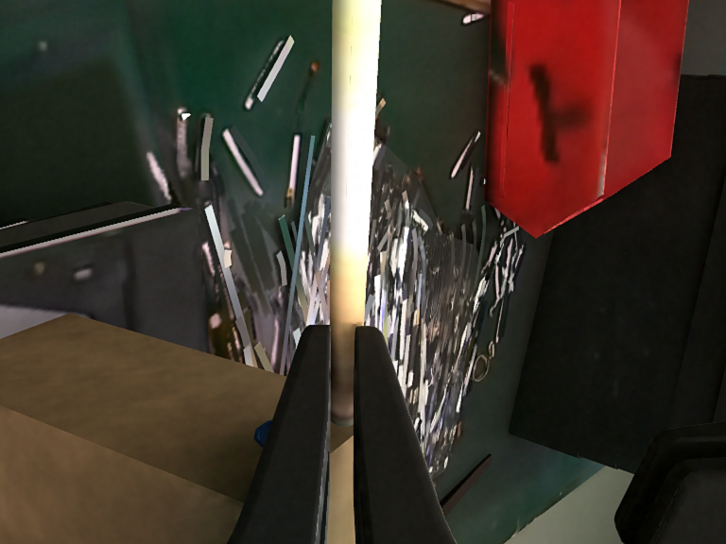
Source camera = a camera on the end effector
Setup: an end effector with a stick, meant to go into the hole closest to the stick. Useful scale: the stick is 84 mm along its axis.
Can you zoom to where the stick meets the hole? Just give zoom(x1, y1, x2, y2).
zoom(190, 170, 540, 520)
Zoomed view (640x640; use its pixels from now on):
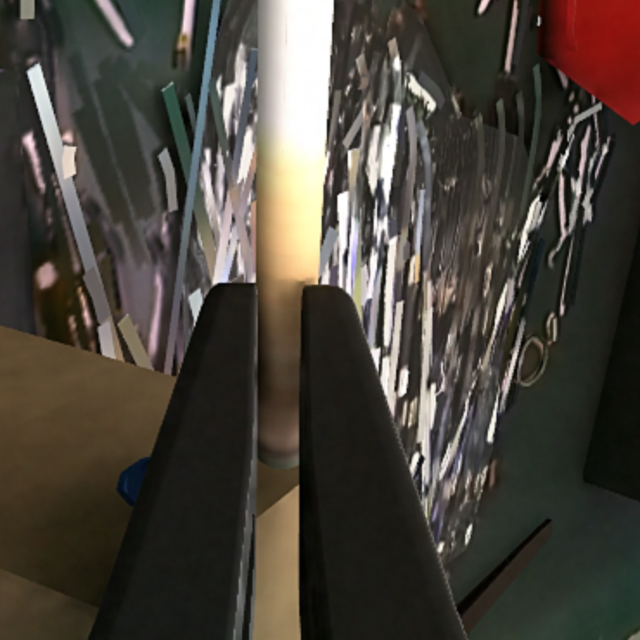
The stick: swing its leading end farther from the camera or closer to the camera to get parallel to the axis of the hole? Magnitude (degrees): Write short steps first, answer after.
If it were straight, the stick would be seen about 62° from end-on
It's seen about 37° from end-on
Its rear end leans 62 - 37 = 25° closer to the camera, so its leading end points farther from the camera
Answer: 25° closer
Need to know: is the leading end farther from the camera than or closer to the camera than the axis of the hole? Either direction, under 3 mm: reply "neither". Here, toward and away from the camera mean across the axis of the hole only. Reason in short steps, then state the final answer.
Leading end at [281, 445], hole at [182, 482]
Gap along the axis ≈ 3.9 mm
Pushed straight in, it lands at [281, 487]
Its miss has a component of 6.1 px closer to the camera
Scale that way ≈ 5.95 px/mm
Offset = 6.1 / 5.95 = 1.0 mm
Answer: neither
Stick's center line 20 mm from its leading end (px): [286, 283]
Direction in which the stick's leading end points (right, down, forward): [-0.03, 0.72, 0.69]
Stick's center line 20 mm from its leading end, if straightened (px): [283, 221]
